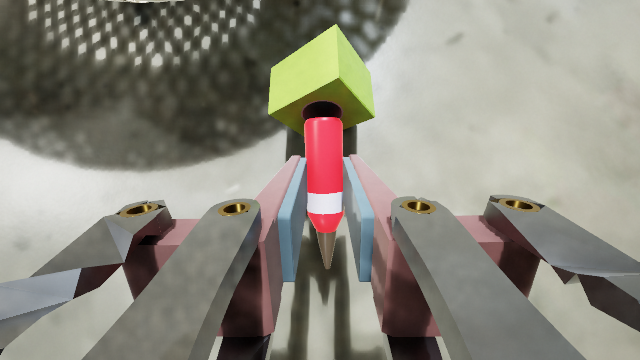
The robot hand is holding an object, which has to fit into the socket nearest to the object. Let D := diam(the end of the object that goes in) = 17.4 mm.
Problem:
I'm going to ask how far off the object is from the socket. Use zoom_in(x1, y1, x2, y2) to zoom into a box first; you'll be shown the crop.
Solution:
zoom_in(240, 70, 420, 250)
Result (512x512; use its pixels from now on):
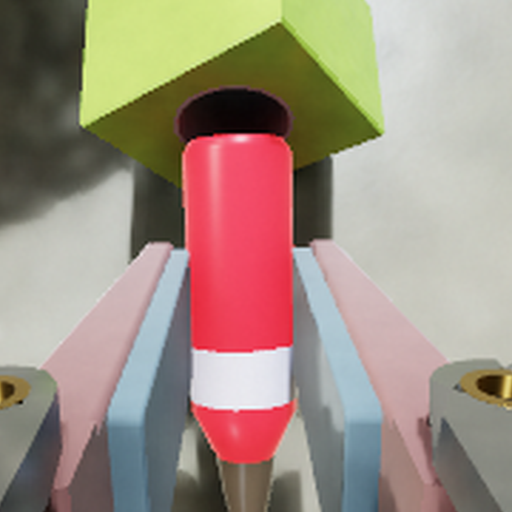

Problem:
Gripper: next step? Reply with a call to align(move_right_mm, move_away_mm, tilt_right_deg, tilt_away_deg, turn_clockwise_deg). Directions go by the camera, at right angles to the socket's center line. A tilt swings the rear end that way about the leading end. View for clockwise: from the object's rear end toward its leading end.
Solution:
align(-0.4, 0.6, 0, -27, 0)

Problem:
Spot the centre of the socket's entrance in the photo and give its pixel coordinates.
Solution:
(233, 125)

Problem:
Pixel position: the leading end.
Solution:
(236, 140)

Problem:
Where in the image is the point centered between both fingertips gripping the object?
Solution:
(242, 307)

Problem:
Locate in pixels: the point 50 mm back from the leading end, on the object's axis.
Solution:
(245, 441)

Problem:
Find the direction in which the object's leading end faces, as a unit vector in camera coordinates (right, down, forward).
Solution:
[-0.03, -0.99, -0.13]

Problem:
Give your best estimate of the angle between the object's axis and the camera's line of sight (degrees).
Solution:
83 deg

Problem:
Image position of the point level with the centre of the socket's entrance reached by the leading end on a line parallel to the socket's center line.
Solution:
(235, 123)

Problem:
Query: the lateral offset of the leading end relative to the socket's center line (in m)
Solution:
0.0007 m
